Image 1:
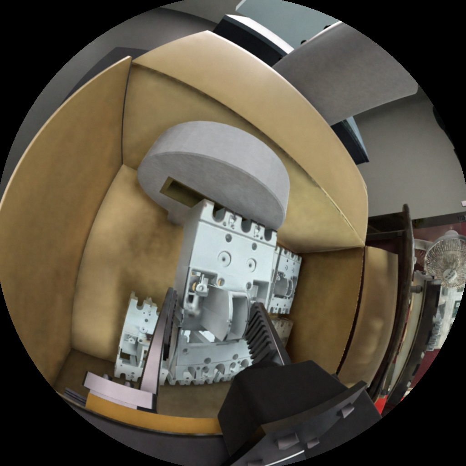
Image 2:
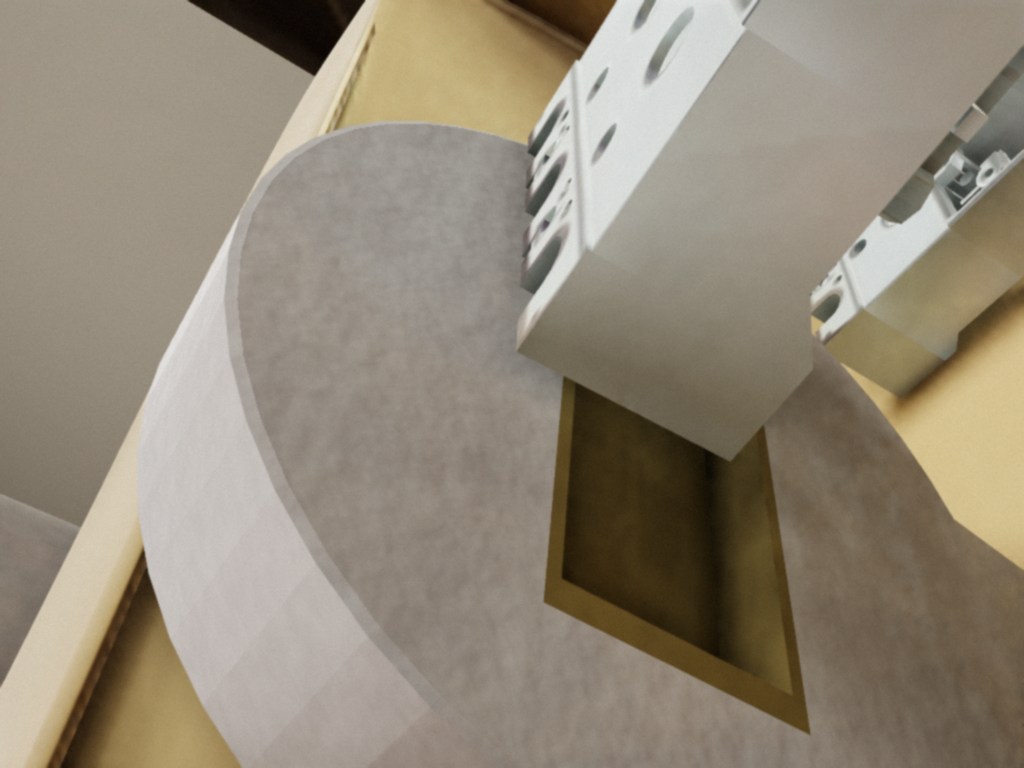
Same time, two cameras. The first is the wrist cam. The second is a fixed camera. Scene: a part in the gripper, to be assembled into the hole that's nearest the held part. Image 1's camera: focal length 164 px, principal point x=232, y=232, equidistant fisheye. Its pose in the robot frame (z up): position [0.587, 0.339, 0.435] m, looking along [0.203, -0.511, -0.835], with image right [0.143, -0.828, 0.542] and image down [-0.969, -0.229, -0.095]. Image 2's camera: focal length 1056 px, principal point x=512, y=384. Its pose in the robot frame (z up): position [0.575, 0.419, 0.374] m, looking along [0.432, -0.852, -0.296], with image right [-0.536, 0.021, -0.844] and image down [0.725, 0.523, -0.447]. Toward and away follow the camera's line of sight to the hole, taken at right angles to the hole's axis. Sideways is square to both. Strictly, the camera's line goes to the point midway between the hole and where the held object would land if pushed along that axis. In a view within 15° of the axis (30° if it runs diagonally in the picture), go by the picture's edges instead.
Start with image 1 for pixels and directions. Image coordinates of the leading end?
x=234, y=220
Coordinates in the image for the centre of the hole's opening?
x=206, y=207
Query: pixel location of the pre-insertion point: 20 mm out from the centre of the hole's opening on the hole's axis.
x=199, y=227
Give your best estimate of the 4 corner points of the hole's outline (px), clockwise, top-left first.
x=173, y=179, x=250, y=222, x=229, y=226, x=163, y=193
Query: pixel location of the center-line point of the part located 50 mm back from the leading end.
x=224, y=279
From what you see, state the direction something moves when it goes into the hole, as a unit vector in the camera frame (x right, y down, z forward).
[0.27, -0.92, 0.28]
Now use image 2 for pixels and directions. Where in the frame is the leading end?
x=612, y=272
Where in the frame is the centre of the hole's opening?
x=672, y=431
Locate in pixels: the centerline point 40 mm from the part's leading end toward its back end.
x=771, y=53
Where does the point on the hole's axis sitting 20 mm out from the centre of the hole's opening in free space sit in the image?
x=762, y=341
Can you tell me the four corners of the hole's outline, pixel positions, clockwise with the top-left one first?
x=585, y=241, x=742, y=337, x=792, y=695, x=561, y=578
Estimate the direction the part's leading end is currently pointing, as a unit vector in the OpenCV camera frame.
[-0.50, 0.71, 0.49]
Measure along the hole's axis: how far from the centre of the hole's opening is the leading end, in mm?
5 mm
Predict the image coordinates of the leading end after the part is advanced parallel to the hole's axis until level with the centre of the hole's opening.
x=593, y=295
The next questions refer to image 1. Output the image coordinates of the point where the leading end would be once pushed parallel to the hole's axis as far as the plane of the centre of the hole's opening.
x=236, y=215
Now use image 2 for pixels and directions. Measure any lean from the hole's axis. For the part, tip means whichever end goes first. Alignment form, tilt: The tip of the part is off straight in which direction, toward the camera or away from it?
The tip is off straight by 4° toward the camera.
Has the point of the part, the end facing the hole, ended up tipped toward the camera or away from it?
Toward the camera
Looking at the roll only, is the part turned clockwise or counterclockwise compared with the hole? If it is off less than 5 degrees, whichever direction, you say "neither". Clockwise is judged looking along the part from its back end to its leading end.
neither
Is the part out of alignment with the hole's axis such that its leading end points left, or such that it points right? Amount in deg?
right, 4 degrees
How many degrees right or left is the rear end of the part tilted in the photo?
4° left.
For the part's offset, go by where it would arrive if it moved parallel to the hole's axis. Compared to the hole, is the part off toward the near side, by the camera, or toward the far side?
Toward the far side, 15 mm.
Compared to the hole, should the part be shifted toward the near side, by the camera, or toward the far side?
Toward the near side, 15 mm.
